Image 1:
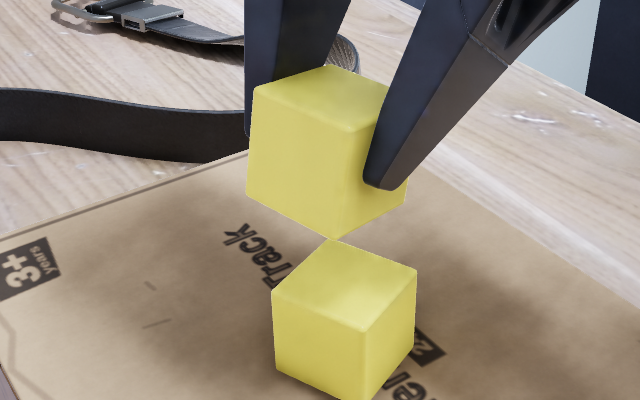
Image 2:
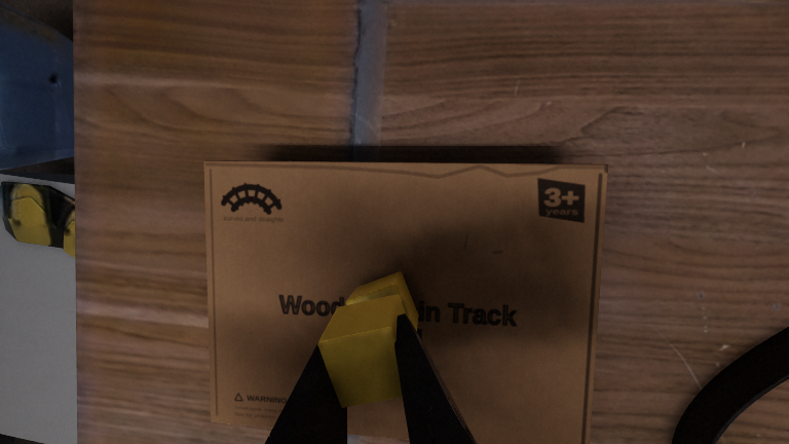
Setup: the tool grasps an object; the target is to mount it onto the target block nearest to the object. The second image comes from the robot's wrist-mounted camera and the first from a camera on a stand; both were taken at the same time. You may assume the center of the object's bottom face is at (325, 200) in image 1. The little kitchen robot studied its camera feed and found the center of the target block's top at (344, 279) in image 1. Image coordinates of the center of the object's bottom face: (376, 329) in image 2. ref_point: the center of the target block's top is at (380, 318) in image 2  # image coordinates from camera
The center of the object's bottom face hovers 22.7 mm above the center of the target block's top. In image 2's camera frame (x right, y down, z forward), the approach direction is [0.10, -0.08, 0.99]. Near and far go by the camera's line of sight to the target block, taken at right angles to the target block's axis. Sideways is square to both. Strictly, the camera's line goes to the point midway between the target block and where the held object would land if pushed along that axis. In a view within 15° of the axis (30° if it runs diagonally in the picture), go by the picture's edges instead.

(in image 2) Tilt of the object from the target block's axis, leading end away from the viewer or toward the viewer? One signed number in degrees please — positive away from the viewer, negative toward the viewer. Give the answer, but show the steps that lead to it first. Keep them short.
Leading end at (376, 329)
20 mm back along its center line: (367, 360)
If it were straight, that would be at (367, 351)
The difference has a component of 8.5 px away from the viewer
At about 2.84 px/mm, that's 8.5 / 2.84 = 3.0 mm
Its tail end leans asin(3.0 / 20) = 9° that way, so its leading end points toward the viewer
Answer: -9
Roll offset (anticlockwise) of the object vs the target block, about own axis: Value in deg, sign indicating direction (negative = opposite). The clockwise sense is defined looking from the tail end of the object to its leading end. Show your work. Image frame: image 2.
Across its leading end, its midline runs from (346, 335) to (408, 322)
Matched to the target block, that would run from (347, 338) to (407, 319)
So it's rolled about 7° clockwise
Answer: -7
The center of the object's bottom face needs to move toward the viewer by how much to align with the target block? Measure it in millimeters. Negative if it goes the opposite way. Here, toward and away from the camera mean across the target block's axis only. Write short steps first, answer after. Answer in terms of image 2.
Image 2: leading end at (376, 329), target block at (380, 318)
Image 1: leading end at (325, 200), target block at (344, 279)
Let g be the gap along the axis, d the offset away from image 2's camera, and s the offset to the right in image 2
s ≈ 0.3 mm
In image 2 it looks 4.2 mm out along the axis: 0.36 g + 0.93 d = 4.2
In image 1 it looks 17.2 mm out along the axis: 0.78 g + 0.16 d + 0.61 s = 17.2
Solving: g = 22.7 mm, d = -4.3 mm
Answer: -4.3
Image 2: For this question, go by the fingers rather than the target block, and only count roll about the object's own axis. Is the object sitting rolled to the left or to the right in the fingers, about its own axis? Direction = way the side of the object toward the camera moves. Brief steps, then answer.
Across its leading end, its midline runs from (346, 335) to (408, 322)
Square in the fingers, that would run from (347, 338) to (407, 319)
So it's rolled about 6° to the right
Answer: Right
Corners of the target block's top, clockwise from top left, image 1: (268, 290), (328, 235), (419, 268), (363, 330)
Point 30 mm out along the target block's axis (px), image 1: (344, 170)
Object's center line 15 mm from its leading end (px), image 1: (333, 138)
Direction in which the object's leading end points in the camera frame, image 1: [-0.11, 0.87, 0.47]
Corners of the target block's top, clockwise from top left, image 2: (344, 301), (396, 282), (417, 335), (365, 353)
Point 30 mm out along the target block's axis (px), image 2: (369, 346)
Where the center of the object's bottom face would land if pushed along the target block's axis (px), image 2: (384, 310)
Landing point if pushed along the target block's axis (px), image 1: (327, 281)
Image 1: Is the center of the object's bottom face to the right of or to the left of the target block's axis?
Left
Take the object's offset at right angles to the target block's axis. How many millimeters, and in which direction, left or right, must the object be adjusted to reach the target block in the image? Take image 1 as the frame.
4.2 mm, right
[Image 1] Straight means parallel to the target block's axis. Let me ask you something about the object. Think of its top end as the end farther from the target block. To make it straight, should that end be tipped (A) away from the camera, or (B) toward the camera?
B
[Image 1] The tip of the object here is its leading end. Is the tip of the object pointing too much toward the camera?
Yes
